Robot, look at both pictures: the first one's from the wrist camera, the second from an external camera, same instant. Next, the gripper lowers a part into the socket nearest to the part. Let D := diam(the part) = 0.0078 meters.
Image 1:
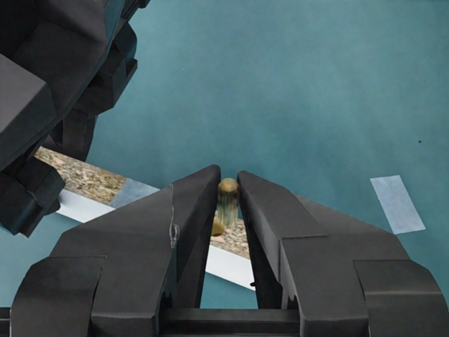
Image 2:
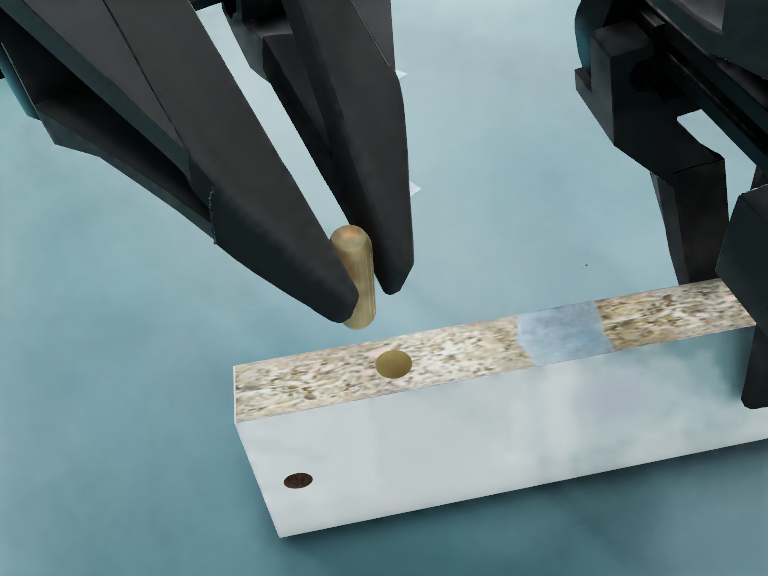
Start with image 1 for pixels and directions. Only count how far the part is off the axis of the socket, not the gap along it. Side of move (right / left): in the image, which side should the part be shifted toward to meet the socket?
Left
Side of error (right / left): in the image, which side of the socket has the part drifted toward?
Right
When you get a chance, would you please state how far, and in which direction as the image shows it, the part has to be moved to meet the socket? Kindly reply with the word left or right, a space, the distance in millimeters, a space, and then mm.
left 5 mm
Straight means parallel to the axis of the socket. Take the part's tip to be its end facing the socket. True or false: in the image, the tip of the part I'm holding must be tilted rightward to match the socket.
True
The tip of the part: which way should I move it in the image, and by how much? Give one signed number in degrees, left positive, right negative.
-5.5°
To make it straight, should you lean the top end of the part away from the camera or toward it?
toward
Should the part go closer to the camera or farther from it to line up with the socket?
Farther
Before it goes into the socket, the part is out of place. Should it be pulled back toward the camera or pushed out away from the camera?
Pushed out
